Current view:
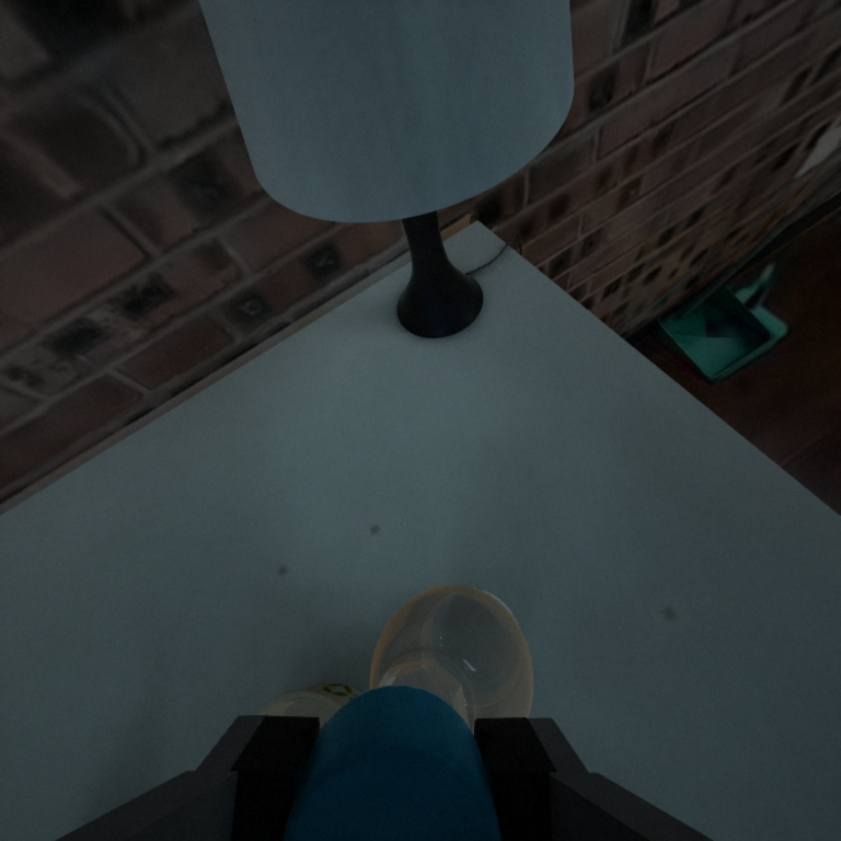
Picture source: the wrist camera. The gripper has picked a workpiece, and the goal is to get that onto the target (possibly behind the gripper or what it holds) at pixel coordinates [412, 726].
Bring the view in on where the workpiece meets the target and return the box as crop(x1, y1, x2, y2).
crop(300, 521, 620, 841)
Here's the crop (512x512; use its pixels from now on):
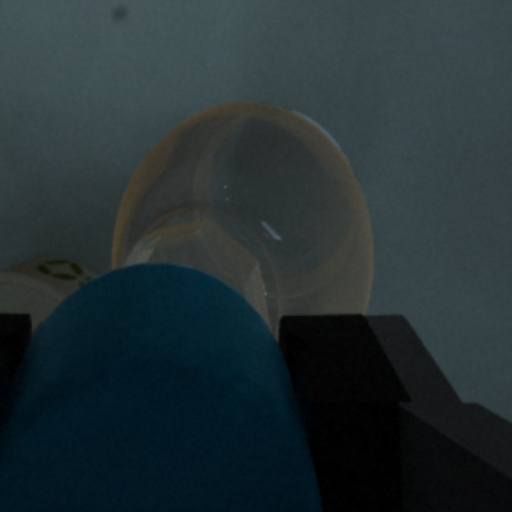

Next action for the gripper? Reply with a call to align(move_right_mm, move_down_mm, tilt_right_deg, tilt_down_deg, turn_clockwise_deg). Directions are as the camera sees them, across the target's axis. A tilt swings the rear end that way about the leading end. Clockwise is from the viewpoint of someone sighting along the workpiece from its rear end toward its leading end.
align(-2.9, -0.4, -13, -18, 0)

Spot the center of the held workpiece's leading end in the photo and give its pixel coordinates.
(152, 408)

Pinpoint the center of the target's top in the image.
(180, 327)

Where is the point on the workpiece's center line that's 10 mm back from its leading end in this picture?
(149, 497)

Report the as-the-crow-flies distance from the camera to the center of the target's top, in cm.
11.6 cm

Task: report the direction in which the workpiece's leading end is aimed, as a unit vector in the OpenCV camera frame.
[-0.04, 0.12, 0.99]

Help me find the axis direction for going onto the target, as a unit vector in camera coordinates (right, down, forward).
[0.20, 0.42, 0.89]

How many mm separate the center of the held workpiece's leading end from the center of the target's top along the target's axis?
26 mm

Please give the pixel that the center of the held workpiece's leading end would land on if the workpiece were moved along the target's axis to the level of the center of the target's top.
(198, 332)
